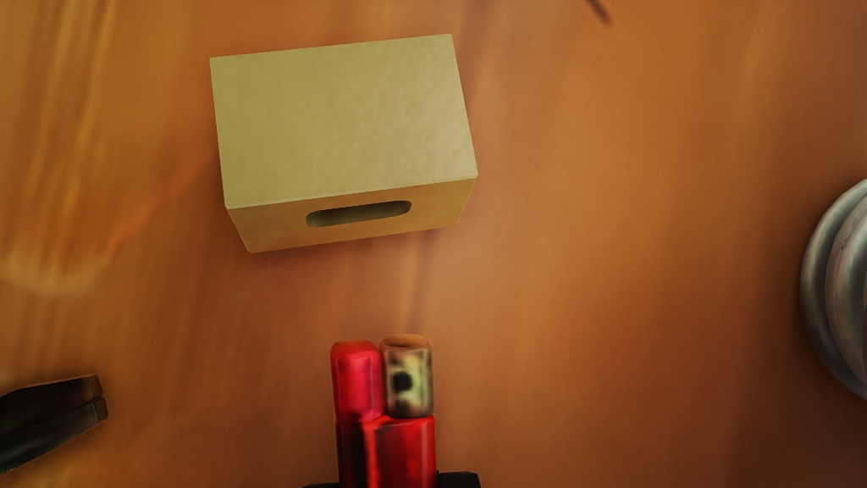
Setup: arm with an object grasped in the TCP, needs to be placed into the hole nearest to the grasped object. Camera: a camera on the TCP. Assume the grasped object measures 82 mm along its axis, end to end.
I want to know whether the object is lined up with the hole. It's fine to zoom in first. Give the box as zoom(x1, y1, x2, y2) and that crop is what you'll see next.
zoom(160, 118, 530, 488)
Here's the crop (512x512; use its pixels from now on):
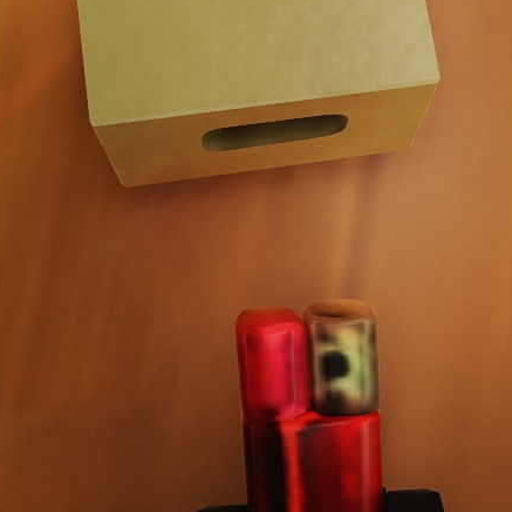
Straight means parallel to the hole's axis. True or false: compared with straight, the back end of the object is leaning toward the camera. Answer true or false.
false
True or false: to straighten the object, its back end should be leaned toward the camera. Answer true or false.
true
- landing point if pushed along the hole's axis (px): (278, 132)
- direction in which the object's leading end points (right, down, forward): [-0.03, -0.98, -0.19]
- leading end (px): (305, 308)
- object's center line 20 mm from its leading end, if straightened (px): (325, 444)
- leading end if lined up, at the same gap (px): (301, 309)
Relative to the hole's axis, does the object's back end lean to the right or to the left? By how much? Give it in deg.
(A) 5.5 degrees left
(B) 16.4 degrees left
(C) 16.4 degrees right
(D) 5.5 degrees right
A
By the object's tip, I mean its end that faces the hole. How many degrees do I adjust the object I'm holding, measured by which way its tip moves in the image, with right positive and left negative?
-5.5°
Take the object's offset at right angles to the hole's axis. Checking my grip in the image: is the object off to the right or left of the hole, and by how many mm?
Right, 1 mm
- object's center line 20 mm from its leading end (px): (311, 433)
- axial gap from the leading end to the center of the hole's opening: 28 mm
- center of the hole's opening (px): (274, 133)
